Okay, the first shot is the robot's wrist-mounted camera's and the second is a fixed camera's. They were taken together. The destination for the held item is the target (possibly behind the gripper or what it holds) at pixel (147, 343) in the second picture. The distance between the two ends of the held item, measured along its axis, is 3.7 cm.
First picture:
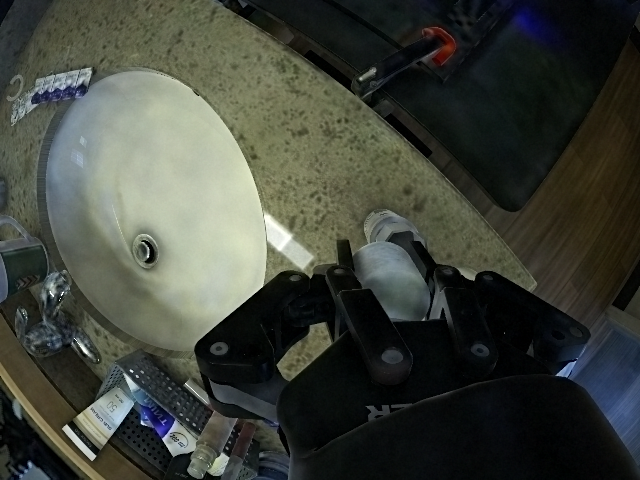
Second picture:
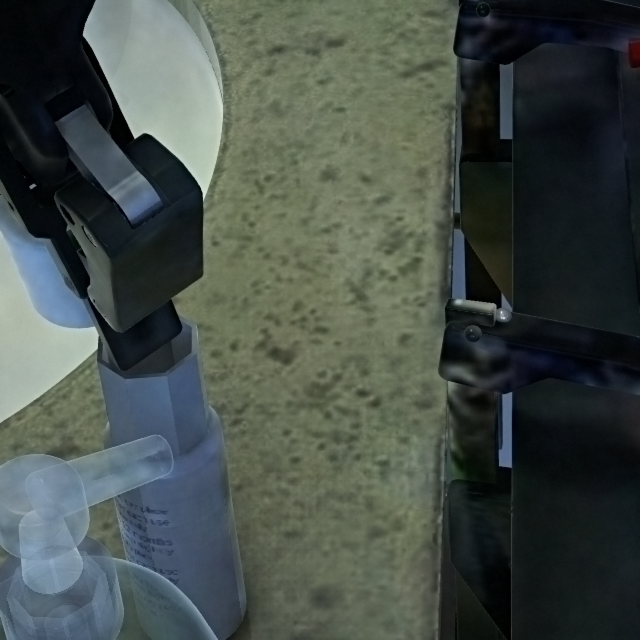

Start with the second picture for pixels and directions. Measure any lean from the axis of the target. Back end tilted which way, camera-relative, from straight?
Toward the camera.
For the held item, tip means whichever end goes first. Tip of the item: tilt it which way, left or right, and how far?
7° to the left
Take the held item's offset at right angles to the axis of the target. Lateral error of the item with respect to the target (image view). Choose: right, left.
Left
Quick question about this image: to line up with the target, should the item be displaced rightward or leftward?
It should be displaced rightward.
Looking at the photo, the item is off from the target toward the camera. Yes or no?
No
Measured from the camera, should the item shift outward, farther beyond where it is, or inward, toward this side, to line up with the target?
Inward
